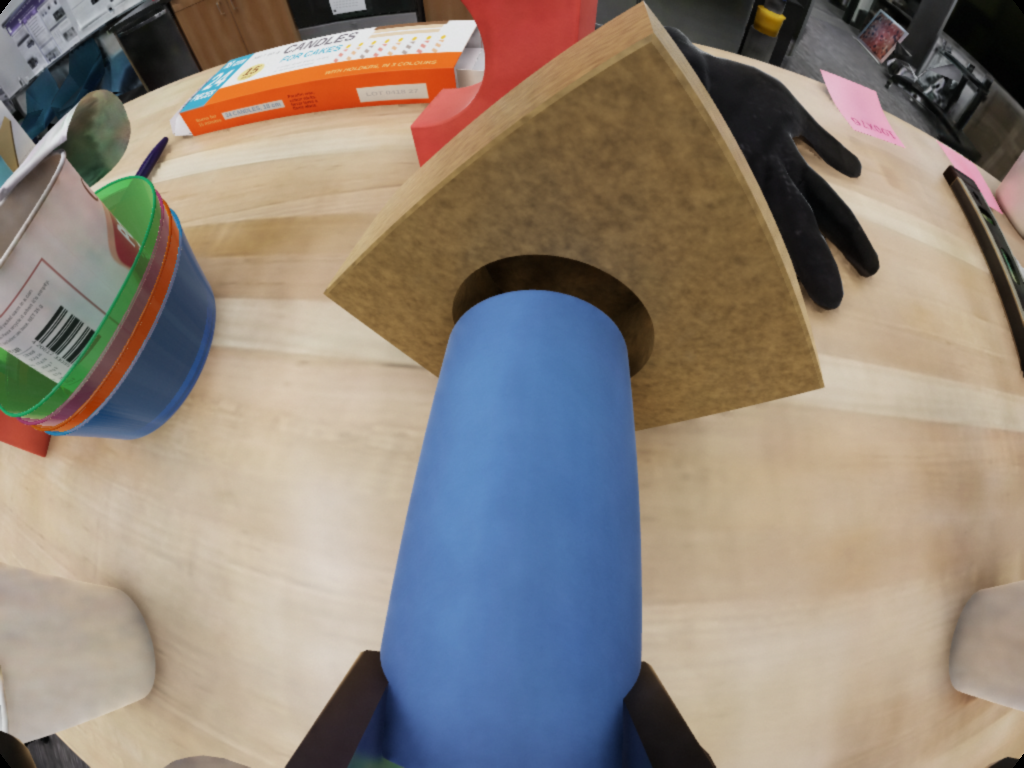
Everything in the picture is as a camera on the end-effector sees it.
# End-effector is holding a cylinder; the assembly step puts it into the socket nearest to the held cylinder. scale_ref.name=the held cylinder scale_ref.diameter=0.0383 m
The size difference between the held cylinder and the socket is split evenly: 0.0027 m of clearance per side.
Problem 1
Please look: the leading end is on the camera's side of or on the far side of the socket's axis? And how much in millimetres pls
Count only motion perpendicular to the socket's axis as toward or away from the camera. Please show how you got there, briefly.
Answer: Leading end at [537, 356], socket at [550, 335]
Gap along the axis ≈ 3.8 mm
Pushed straight in, it lands at [540, 343]
Its miss has a component of 10.3 px away from the camera
Scale that way ≈ 2.9 px/mm
Offset = 10.3 / 2.9 = 3.6 mm
Answer: far side, 3.6 mm
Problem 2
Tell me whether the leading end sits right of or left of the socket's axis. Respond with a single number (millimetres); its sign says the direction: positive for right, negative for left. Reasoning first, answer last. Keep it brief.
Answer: Leading end at [537, 356], socket at [550, 335]
Gap along the axis ≈ 3.8 mm
Pushed straight in, it lands at [540, 343]
Its miss has a component of 8.2 px left
Scale that way ≈ 4.64 px/mm
Offset = 8.2 / 4.64 = 1.8 mm
Answer: -1.8
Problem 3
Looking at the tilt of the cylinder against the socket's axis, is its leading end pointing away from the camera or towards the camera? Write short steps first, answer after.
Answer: If it were straight, the cylinder would be seen about 54° from end-on
It's seen about 48° from end-on
Its rear end leans 54 - 48 = 6° towards the camera, so its leading end points away from the camera
Answer: away
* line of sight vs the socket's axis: 51°
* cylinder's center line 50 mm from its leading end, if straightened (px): [477, 595]
